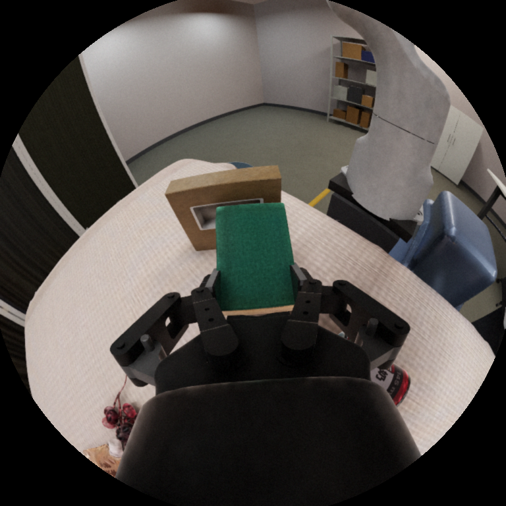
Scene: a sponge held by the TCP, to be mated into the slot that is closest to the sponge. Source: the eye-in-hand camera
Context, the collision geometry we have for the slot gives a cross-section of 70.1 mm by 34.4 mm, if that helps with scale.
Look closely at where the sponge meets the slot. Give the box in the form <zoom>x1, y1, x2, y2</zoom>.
<zoom>150, 160, 350, 360</zoom>
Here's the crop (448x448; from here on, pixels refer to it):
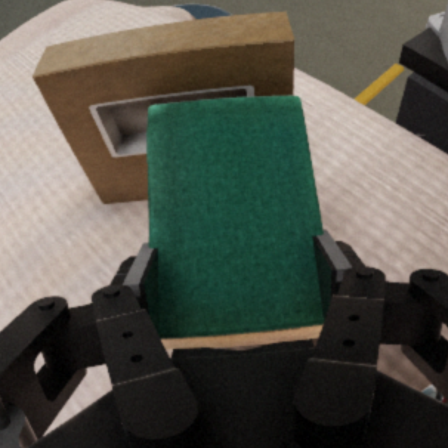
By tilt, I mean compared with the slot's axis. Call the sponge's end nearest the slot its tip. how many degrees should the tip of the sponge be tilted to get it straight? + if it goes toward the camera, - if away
-9.3°
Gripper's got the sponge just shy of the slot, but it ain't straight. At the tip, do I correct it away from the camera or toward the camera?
Away
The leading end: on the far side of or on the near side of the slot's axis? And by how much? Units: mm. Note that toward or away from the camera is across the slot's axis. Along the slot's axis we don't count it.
7.6 mm to the near side
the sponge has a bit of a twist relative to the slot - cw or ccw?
cw
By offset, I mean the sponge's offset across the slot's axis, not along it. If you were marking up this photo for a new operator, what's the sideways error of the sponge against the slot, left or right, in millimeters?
Right, 22.9 mm
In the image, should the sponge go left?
Yes
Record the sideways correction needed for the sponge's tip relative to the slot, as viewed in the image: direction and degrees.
Right, 2.2°
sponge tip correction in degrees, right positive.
2.2
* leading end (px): [225, 117]
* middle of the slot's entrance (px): [175, 123]
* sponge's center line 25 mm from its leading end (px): [228, 164]
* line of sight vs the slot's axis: 44.2°
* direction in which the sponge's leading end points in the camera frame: [-0.07, -0.91, 0.41]
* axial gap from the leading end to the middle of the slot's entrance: 3.5 mm
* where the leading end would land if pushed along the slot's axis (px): [224, 112]
